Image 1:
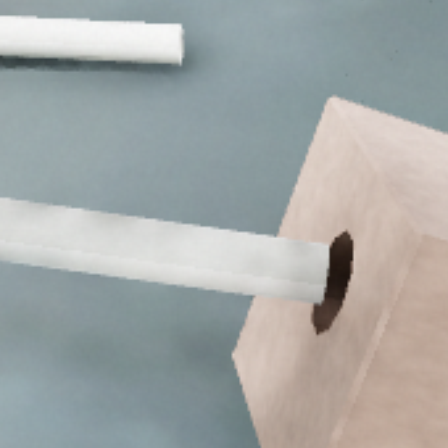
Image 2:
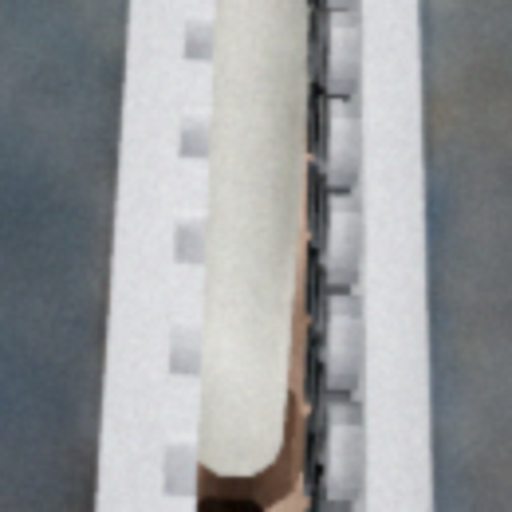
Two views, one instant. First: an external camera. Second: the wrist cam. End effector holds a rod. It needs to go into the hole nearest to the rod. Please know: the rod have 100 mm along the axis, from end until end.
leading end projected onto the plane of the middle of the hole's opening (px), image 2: [235, 443]

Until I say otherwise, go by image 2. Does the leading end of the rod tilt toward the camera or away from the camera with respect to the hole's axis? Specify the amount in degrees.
15.5° toward

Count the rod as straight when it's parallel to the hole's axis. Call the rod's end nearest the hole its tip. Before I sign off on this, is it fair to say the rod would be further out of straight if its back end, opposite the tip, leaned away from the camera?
Yes
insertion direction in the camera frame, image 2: [0.03, 0.58, 0.82]

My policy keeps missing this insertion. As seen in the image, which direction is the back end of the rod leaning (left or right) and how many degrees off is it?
Right, 1.8 degrees

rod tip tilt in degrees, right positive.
-1.8
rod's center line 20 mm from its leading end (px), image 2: [248, 198]
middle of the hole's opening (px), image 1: [332, 282]
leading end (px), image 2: [235, 438]
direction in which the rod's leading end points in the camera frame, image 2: [-0.01, 0.78, 0.63]
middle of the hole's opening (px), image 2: [226, 438]
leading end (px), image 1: [325, 274]
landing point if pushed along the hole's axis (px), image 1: [333, 277]
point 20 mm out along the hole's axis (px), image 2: [227, 290]
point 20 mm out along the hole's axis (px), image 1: [112, 221]
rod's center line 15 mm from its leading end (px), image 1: [154, 250]

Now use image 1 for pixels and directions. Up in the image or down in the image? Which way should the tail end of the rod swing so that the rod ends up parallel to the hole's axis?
up

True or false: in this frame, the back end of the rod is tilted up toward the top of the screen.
False
